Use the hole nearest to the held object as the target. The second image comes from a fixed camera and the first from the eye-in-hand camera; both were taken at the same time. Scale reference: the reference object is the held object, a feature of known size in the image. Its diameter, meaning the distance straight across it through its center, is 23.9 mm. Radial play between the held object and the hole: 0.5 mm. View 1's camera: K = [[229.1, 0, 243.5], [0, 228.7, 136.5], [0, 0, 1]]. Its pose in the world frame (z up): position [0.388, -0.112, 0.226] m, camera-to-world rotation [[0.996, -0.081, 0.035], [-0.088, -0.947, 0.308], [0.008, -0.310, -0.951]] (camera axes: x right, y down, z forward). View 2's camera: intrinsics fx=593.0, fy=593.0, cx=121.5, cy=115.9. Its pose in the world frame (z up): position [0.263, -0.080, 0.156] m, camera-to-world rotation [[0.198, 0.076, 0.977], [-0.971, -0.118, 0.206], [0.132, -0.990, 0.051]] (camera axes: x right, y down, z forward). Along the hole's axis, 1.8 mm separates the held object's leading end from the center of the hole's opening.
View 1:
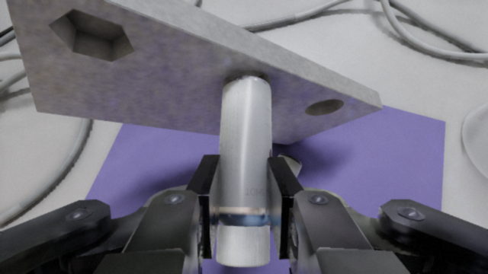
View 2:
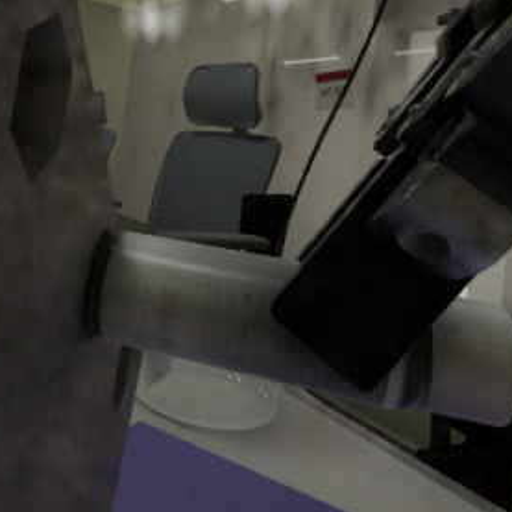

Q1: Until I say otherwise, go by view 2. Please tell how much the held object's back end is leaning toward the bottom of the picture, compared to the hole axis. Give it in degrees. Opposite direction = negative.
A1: 1
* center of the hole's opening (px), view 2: [98, 283]
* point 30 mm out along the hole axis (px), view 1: [252, 141]
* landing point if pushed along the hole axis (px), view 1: [246, 84]
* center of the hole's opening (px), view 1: [246, 84]
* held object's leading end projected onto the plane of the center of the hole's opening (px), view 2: [98, 281]
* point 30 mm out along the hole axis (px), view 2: [233, 308]
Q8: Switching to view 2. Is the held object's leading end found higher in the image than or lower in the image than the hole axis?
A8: higher
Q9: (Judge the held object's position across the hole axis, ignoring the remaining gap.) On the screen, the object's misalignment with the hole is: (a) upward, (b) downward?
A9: (a) upward
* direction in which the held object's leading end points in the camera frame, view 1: [0.03, -0.95, 0.31]
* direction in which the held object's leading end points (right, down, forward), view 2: [-0.94, -0.11, 0.32]
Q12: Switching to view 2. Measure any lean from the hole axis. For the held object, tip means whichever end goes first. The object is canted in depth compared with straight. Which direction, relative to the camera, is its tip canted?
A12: Away from the camera
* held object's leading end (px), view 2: [106, 282]
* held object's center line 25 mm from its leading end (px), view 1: [245, 134]
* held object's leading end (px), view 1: [246, 87]
